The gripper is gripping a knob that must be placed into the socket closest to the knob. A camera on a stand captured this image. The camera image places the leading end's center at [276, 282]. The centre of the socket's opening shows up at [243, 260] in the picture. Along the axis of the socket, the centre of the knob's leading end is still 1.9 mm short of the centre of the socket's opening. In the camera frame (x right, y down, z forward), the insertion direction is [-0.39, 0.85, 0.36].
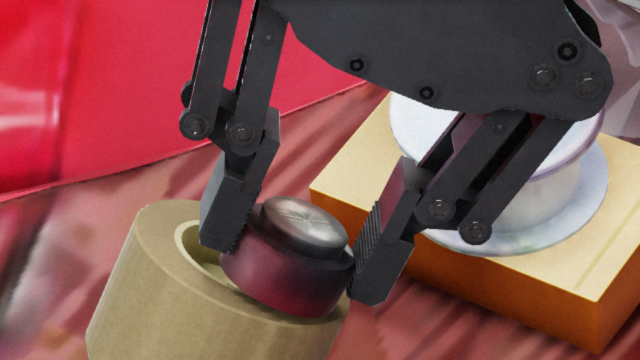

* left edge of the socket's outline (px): [182, 232]
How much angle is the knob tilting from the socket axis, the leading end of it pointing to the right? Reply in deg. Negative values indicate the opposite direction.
-1
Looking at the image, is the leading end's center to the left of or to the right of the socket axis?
right
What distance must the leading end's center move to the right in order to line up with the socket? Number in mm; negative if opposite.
-9.0
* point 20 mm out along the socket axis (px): [276, 187]
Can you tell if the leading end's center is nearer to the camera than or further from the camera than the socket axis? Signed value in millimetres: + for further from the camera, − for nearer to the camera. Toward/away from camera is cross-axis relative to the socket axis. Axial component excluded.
-7.8
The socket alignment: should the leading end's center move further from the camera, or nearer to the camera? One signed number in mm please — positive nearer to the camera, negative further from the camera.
-7.8
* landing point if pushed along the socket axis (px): [273, 289]
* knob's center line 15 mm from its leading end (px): [303, 227]
